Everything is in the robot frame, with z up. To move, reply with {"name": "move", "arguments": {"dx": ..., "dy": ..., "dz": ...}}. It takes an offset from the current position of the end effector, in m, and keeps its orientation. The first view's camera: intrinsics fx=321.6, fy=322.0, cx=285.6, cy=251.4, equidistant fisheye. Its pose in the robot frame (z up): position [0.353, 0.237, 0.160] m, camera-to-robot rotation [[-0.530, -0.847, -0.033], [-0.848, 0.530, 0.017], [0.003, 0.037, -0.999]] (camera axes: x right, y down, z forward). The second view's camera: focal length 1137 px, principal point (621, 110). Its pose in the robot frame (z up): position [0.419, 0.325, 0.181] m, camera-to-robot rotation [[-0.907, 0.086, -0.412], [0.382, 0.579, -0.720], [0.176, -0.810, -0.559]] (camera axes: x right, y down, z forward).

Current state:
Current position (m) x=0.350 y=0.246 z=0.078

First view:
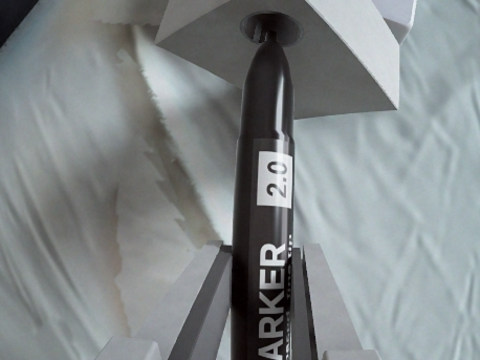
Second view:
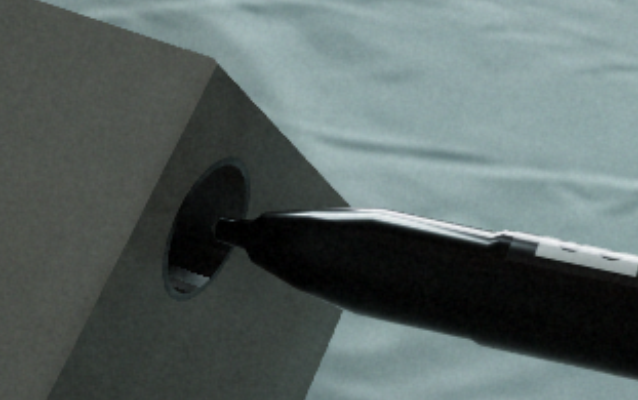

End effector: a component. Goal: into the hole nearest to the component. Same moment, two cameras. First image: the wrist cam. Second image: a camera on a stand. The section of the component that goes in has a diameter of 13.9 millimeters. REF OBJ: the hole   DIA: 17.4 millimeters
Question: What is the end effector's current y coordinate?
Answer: 0.246 m
